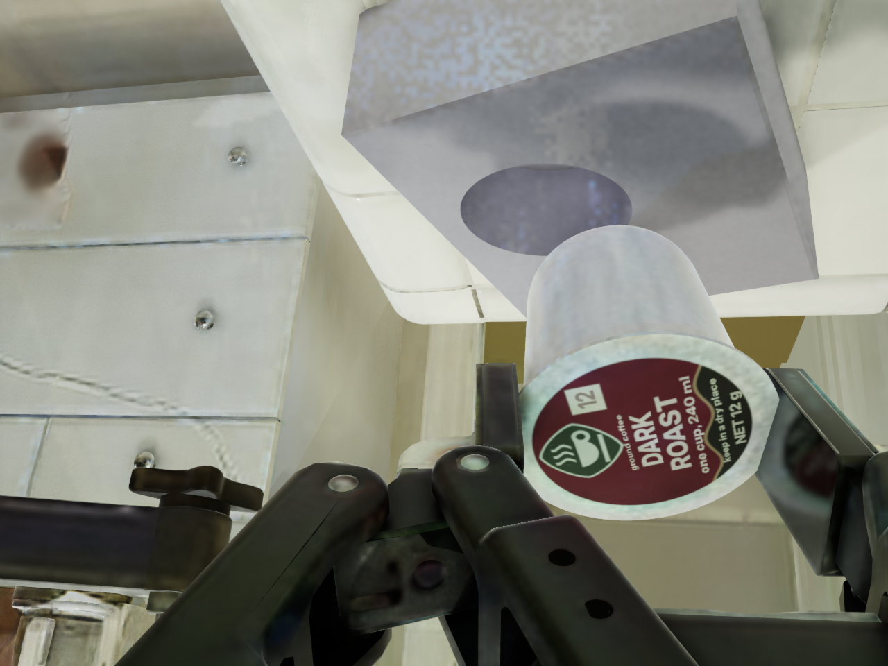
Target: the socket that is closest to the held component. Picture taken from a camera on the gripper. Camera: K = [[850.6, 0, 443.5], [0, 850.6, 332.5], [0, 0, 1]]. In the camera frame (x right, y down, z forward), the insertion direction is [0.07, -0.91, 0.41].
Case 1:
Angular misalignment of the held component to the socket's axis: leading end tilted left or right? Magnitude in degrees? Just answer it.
Left, 5.7°

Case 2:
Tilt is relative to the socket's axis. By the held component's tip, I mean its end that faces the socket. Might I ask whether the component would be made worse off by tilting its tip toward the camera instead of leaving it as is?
No

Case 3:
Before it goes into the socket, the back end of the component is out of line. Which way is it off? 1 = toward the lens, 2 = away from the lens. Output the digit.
1

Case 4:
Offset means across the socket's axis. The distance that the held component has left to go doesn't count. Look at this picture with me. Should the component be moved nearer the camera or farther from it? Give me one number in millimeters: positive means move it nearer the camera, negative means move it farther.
-9.5 mm

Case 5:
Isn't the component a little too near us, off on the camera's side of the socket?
Yes

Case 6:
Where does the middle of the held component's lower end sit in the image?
(609, 287)

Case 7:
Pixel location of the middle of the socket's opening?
(545, 213)

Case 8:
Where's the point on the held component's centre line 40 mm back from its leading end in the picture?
(635, 414)

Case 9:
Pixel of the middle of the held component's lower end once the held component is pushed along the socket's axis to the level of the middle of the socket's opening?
(609, 192)
